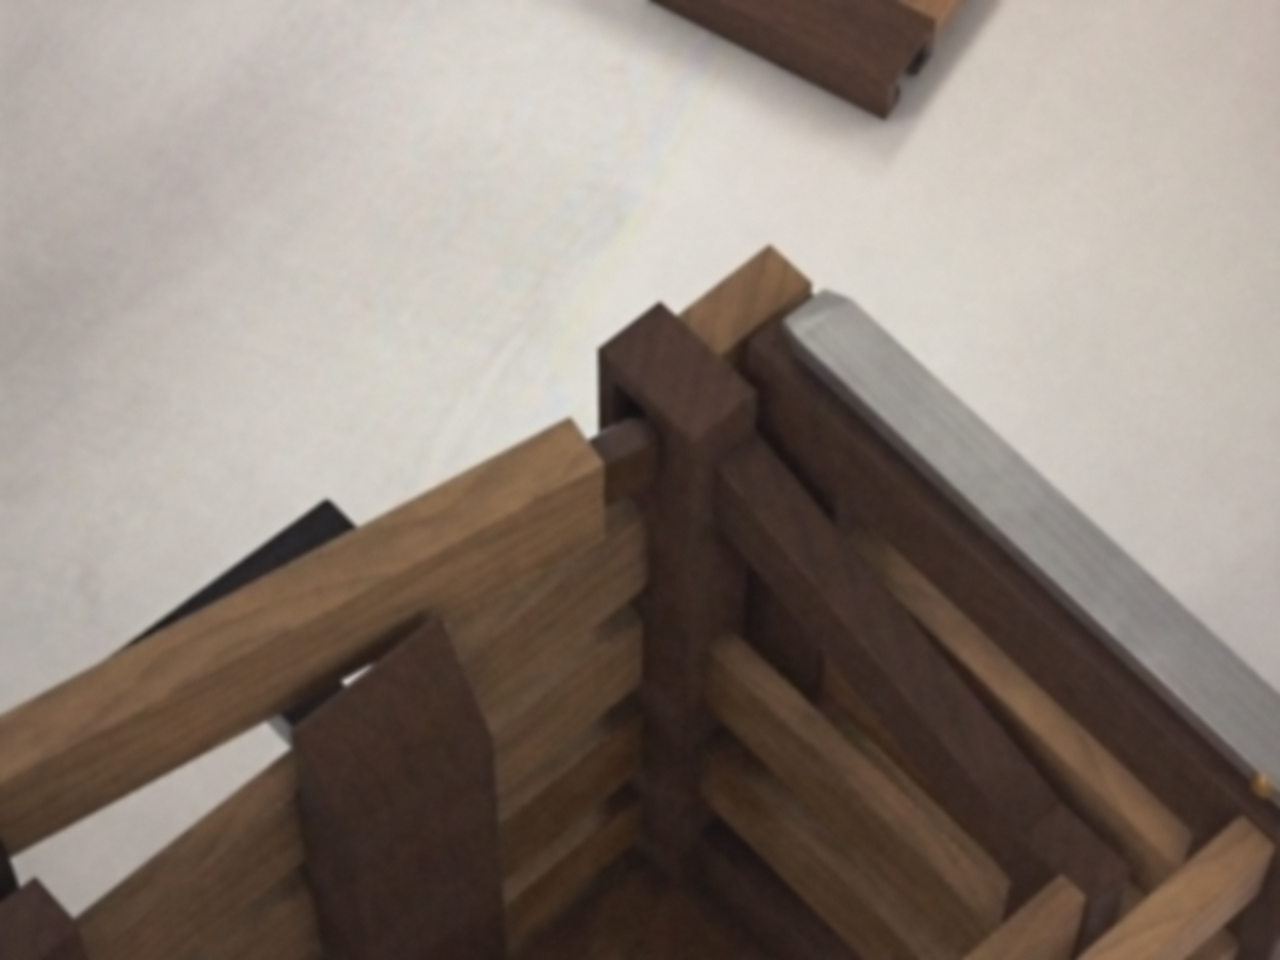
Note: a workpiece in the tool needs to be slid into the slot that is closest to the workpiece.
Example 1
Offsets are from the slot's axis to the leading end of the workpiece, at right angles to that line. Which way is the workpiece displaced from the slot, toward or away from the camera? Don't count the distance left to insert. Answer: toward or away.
toward

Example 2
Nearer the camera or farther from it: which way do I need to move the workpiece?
Farther from it.

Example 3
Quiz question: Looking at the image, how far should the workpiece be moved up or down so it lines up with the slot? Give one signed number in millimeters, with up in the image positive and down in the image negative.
+4 mm

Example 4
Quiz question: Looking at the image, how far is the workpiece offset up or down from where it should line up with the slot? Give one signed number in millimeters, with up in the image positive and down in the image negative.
-4 mm

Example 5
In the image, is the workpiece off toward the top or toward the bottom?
Bottom

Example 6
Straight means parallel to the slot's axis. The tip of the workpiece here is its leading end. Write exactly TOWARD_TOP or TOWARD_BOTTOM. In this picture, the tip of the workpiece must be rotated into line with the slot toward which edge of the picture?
TOWARD_TOP

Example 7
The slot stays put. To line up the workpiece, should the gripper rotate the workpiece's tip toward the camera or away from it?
Rotate the tip 4° away from the camera.

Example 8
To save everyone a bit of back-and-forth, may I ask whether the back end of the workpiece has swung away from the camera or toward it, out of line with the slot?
Away
